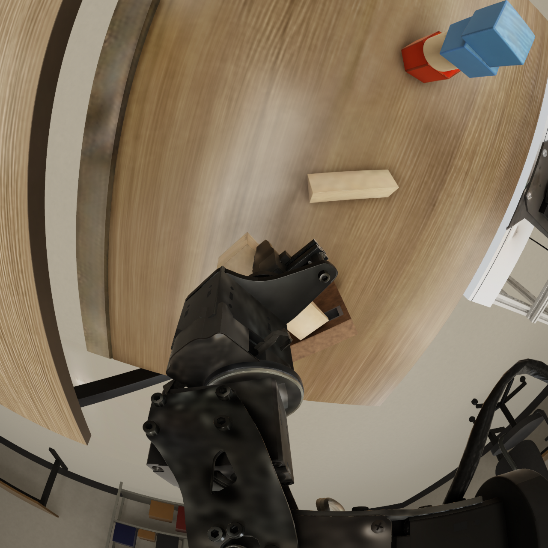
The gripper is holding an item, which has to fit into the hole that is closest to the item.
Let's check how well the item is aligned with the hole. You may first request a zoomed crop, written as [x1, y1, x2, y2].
[190, 180, 380, 370]
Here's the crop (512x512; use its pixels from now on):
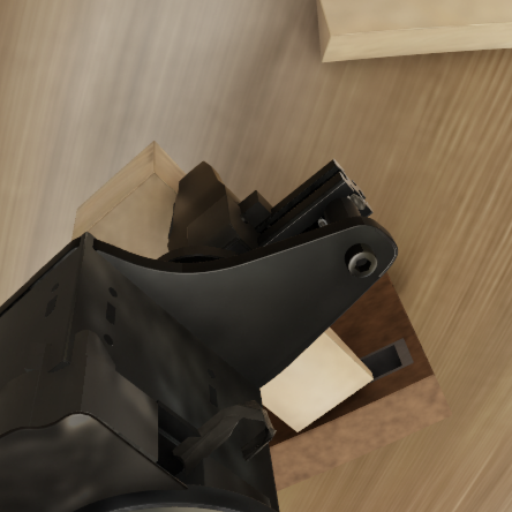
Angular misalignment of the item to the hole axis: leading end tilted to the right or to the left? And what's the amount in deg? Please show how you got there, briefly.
Leading end at (335, 403)
50 mm back along its center line: (222, 297)
If it were straight, that would be at (260, 276)
The difference has a component of 43.7 px to the left
At about 3.81 px/mm, that's 43.7 / 3.81 = 11.5 mm
Its back end leans asin(11.5 / 50) = 13° that way, so its leading end points to the right
Answer: 13° right
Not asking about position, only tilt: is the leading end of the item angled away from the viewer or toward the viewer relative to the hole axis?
Toward
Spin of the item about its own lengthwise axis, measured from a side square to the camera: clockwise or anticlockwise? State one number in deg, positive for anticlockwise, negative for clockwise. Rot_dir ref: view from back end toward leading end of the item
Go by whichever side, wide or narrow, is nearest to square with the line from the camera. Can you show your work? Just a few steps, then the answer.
Across its leading end, its midline runs from (297, 429) to (374, 377)
Square to the camera, that would run from (301, 439) to (368, 368)
So it's rolled about 21° clockwise
Answer: -21
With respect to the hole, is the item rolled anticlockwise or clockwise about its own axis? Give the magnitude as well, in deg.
1° clockwise
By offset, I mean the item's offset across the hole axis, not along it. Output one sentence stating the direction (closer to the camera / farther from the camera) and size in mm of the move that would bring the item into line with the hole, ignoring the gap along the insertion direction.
Move it 16.3 mm farther from the camera.
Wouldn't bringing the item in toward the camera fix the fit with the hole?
No
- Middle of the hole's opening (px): (350, 377)
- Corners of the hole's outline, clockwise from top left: (299, 388), (394, 344), (402, 365), (304, 410)
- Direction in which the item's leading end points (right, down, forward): [0.66, 0.65, 0.37]
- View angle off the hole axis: 51°
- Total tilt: 14°
